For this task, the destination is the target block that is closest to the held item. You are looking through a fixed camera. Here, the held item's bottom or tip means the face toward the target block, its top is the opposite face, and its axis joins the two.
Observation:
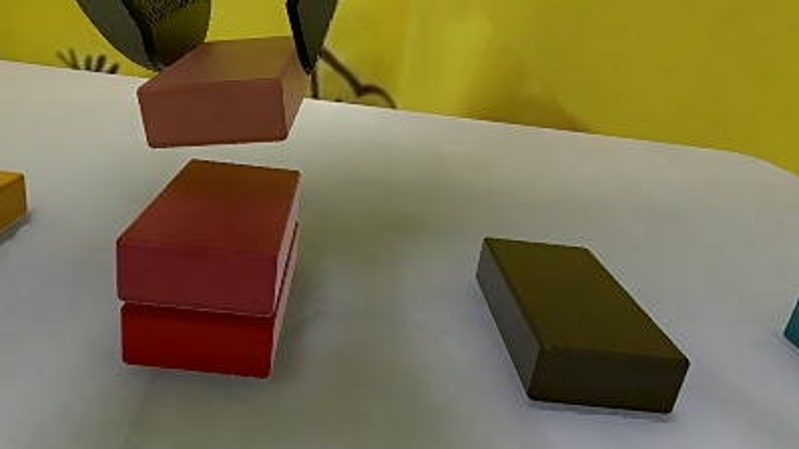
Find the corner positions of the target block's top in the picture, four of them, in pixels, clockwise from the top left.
[188, 156], [302, 169], [279, 257], [110, 239]
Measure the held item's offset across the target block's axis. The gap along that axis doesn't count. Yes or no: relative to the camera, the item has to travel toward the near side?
Yes
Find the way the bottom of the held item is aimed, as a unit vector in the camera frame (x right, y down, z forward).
[0.07, 0.88, 0.46]
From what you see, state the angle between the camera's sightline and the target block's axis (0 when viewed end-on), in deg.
72 degrees
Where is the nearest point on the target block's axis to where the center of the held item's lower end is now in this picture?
[228, 131]
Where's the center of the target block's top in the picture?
[225, 197]
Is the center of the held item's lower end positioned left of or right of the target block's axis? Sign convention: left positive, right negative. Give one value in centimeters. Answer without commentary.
-0.30
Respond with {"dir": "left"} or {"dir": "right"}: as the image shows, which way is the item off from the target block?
{"dir": "right"}
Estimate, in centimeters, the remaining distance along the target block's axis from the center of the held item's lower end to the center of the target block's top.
1.47 cm
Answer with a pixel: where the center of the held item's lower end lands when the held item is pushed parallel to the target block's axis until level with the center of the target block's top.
[239, 168]
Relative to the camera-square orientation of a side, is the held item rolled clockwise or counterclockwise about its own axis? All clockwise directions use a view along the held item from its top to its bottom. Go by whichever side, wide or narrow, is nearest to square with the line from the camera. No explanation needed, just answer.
Clockwise
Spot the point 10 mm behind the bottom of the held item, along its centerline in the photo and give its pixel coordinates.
[236, 68]
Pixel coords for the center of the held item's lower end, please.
[242, 110]
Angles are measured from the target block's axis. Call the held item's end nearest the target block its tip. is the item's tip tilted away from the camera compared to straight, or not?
yes
